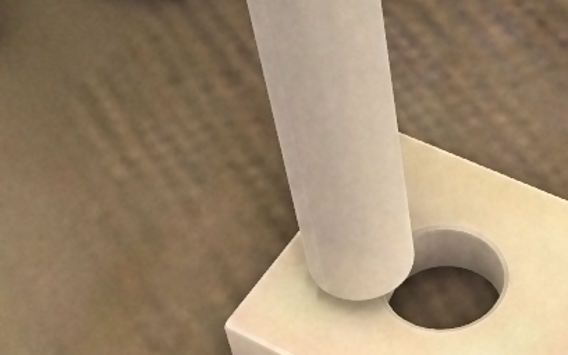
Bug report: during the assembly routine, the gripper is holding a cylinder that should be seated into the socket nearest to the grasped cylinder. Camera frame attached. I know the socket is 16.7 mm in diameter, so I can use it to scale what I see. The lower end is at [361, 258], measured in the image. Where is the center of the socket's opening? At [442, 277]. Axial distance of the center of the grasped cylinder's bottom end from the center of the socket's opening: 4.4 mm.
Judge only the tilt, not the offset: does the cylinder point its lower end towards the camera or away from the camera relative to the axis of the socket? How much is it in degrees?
1.4° towards
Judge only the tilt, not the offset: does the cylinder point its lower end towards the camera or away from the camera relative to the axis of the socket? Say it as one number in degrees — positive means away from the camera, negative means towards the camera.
-1.4
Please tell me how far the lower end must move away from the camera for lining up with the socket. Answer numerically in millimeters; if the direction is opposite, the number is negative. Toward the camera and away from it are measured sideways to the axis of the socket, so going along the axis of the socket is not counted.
-1.4
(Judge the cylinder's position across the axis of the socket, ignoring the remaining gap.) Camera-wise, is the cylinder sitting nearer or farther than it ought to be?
farther
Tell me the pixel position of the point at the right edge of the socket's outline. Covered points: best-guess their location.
[503, 270]
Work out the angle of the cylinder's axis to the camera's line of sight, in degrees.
38.9
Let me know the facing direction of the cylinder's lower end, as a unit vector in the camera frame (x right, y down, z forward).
[0.06, 0.59, 0.80]
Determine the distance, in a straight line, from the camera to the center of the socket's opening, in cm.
20.0 cm
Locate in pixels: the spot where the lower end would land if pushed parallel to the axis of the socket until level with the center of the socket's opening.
[363, 277]
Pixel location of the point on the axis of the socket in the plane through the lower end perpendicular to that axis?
[440, 258]
